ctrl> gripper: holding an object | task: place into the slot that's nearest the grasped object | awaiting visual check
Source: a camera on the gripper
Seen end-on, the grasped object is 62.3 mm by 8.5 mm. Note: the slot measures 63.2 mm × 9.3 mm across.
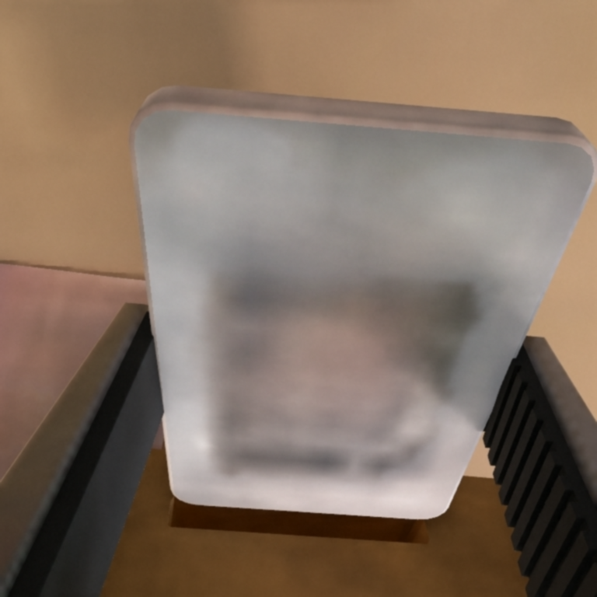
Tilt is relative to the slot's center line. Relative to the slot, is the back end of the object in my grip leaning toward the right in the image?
No

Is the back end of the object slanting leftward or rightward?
It slants leftward.

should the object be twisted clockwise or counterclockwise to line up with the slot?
counterclockwise

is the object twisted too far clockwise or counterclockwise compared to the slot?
clockwise

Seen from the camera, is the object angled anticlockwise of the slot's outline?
No

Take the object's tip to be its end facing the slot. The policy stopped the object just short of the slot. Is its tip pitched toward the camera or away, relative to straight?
Its tip is pitched away from the camera.

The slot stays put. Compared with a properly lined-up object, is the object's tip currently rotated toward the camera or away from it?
The tip is rotated 6° away from the camera.

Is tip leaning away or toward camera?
away
